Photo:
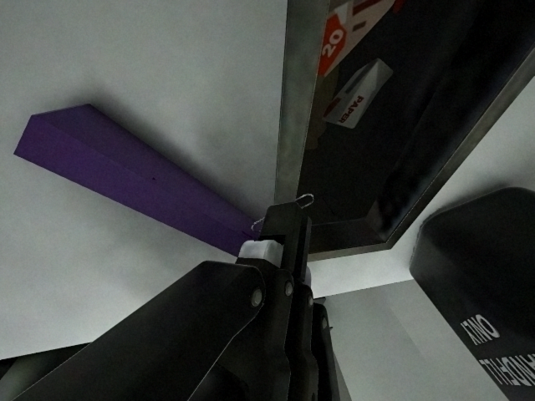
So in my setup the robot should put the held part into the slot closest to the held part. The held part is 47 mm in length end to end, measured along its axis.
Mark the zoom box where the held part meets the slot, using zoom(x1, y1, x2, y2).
zoom(200, 180, 300, 280)
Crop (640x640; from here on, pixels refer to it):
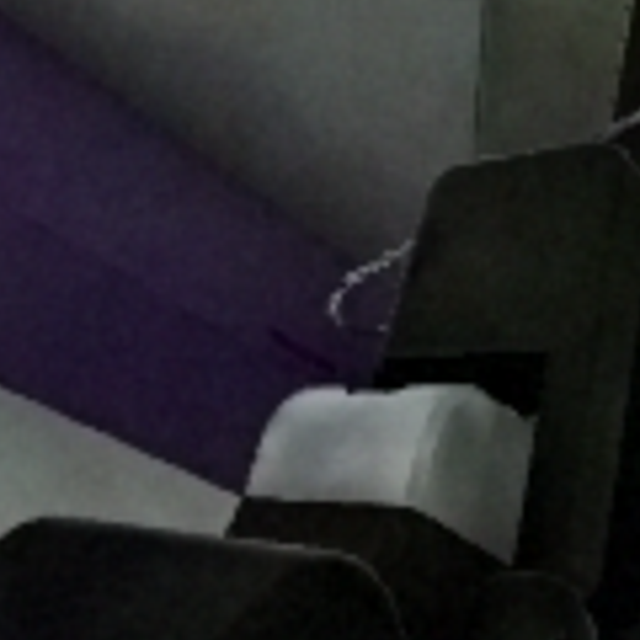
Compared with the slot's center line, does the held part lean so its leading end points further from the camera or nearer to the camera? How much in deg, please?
nearer, 1°
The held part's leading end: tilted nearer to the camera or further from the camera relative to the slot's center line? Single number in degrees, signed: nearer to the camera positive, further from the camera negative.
1
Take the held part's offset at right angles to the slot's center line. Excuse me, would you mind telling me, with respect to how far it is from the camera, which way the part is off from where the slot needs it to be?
Too near the camera
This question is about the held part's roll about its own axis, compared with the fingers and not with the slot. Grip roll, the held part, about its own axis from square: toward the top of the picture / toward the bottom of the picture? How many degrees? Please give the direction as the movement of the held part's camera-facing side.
up, 5°
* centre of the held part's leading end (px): (337, 325)
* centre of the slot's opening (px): (305, 354)
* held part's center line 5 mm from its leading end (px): (374, 305)
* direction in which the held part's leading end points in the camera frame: [-0.83, 0.49, 0.28]
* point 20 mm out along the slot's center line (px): (441, 257)
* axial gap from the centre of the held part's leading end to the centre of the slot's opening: 0.006 m
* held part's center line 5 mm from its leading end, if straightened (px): (371, 301)
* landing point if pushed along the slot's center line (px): (294, 356)
